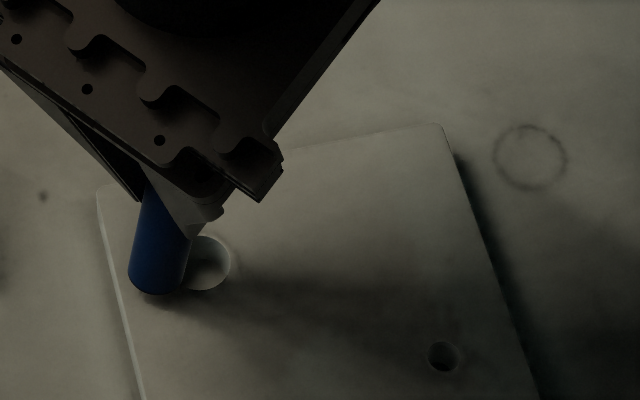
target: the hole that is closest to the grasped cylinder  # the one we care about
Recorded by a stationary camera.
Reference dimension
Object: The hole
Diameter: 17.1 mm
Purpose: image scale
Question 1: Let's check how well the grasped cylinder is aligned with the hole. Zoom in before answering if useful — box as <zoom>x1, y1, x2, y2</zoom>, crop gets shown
<zoom>50, 120, 290, 360</zoom>
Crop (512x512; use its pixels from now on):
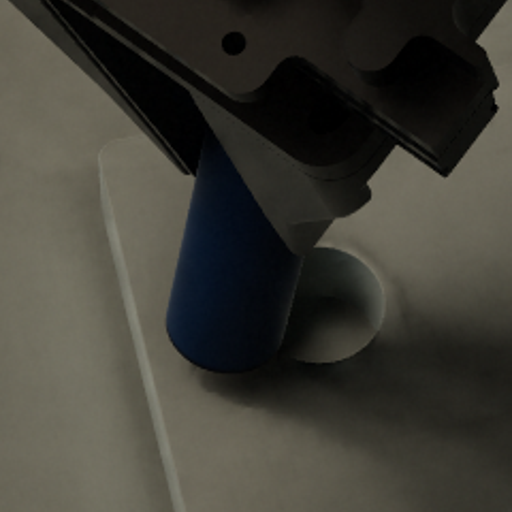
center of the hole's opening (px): (318, 304)
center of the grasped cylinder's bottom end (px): (224, 327)
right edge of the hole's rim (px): (384, 305)
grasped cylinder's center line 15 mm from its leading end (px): (240, 259)
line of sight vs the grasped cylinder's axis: 36.5°
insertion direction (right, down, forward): [-0.08, 0.50, 0.86]
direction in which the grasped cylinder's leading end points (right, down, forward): [-0.21, 0.61, 0.76]
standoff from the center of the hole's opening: 3.4 mm
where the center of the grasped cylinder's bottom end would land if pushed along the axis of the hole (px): (224, 339)

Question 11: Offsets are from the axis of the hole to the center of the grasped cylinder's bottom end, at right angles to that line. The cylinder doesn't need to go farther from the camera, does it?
Yes, it does.

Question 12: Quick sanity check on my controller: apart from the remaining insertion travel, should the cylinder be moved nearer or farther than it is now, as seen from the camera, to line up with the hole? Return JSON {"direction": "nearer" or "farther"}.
{"direction": "farther"}

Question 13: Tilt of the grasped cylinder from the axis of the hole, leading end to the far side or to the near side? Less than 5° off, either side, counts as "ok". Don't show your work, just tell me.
near side

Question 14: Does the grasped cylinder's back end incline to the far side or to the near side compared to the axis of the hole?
far side

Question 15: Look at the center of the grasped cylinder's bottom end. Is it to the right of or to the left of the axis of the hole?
left

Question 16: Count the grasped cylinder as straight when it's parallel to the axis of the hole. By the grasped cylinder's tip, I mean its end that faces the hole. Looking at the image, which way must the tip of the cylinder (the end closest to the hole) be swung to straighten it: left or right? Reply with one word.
right

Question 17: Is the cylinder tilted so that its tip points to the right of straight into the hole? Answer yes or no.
no
